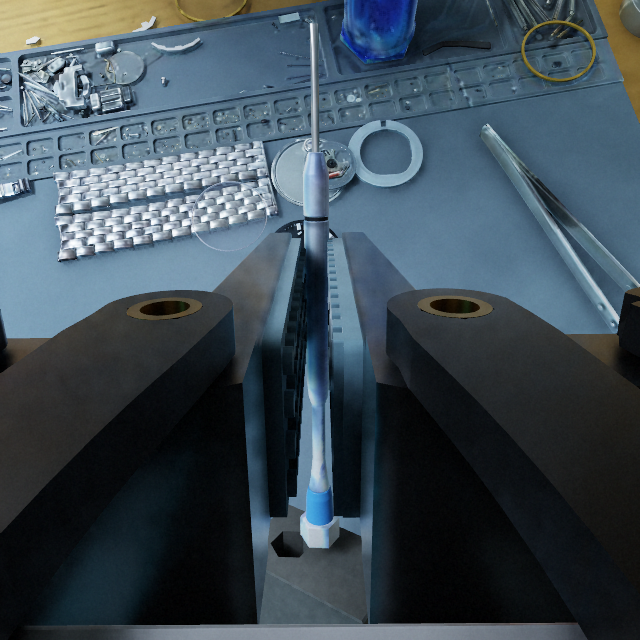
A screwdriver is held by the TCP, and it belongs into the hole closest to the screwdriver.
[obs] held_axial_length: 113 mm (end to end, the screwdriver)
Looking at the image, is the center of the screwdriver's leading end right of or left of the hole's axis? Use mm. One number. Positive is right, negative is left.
+7
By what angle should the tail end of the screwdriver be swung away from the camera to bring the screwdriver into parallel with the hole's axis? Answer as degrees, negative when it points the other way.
-1
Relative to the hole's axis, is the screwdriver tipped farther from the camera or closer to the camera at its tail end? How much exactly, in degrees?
farther, 1°
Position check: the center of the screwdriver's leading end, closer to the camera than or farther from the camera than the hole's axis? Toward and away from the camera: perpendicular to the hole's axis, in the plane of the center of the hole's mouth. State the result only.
closer
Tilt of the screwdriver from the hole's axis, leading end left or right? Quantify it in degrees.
left, 1°
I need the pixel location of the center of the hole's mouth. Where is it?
(290, 543)
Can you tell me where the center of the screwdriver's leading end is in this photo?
(319, 536)
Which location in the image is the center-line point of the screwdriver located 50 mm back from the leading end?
(317, 348)
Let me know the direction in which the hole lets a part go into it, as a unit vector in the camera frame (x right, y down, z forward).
[0.02, 0.94, 0.33]
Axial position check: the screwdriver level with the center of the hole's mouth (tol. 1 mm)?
no
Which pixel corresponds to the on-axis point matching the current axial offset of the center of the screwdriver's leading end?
(290, 529)
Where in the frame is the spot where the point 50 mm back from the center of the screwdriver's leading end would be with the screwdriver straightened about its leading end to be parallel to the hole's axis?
(314, 349)
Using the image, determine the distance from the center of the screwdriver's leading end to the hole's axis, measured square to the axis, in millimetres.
8 mm
